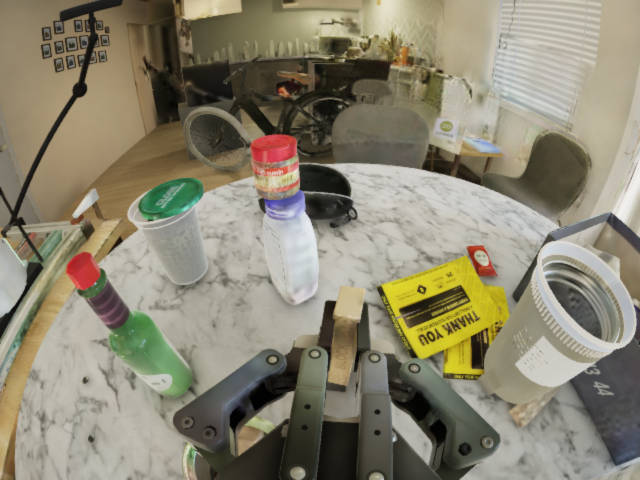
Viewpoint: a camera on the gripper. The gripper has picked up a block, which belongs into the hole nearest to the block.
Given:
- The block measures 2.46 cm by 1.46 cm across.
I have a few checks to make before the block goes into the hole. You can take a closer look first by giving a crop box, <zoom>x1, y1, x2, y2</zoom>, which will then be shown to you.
<zoom>290, 260, 450, 420</zoom>
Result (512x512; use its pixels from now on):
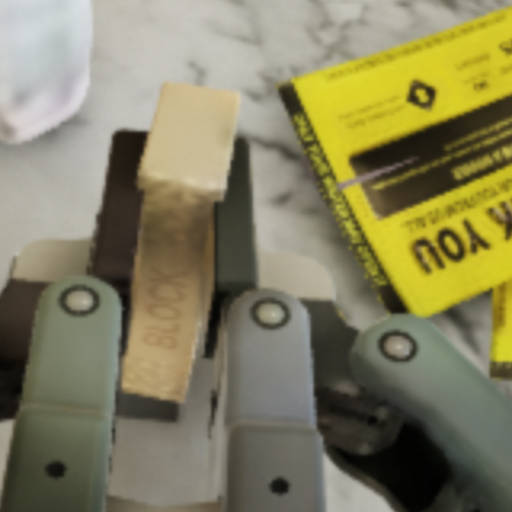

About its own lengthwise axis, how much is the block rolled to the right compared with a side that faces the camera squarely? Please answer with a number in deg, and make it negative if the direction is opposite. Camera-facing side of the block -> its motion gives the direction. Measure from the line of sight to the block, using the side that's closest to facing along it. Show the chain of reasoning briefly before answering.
Across its leading end, its midline runs from x=131, y=348 to x=193, y=359
Square to the camera, that would run from x=131, y=350 to x=193, y=358
So it's rolled about 4° to the left
Answer: -4

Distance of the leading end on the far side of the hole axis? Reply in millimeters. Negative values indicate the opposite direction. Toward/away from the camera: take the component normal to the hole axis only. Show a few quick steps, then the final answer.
Leading end at x=162, y=354, hole at x=147, y=364
Gap along the axis ≈ 17.4 mm
Pushed straight in, it lands at x=158, y=381
Its miss has a component of 15.0 px nearer to the camera
Scale that way ≈ 3.55 px/mm
Offset = 15.0 / 3.55 = 4.2 mm
Answer: -4.2

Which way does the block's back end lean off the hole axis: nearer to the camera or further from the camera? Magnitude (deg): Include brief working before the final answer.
If it were straight, the block would be seen about 24° from end-on
It's seen about 31° from end-on
Its back end leans 31 - 24 = 7° further from the camera, so its leading end points nearer to the camera
Answer: further, 7°

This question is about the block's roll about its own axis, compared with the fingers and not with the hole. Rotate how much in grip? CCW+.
+8°

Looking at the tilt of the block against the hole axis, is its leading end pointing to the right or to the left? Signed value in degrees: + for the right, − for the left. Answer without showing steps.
0

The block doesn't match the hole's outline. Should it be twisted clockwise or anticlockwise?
anticlockwise

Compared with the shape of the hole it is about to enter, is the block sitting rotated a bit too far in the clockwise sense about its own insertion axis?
Yes

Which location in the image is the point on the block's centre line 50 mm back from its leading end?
x=180, y=223

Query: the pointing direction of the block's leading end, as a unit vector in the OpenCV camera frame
[-0.02, 0.84, 0.54]
